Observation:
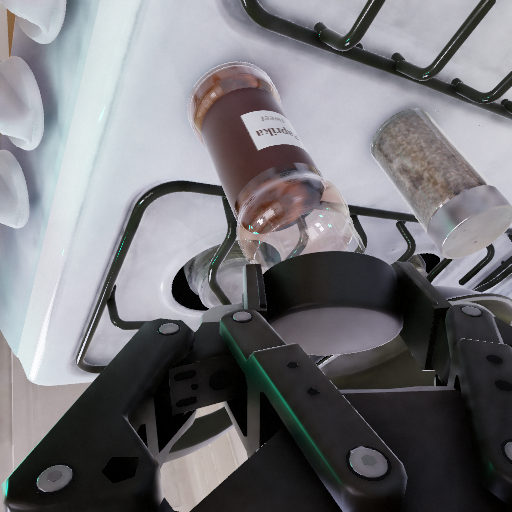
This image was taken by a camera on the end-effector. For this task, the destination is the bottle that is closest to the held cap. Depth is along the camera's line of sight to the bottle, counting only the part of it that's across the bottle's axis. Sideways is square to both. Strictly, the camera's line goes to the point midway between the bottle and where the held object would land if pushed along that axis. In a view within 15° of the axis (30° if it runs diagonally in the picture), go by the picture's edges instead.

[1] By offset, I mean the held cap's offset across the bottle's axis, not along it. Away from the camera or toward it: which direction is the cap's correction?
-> Away from the camera.
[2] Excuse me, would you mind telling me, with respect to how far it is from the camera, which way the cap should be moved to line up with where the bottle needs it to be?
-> Farther from the camera
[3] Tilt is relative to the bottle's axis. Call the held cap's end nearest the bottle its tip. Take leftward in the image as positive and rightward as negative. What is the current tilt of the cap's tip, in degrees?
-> -20°
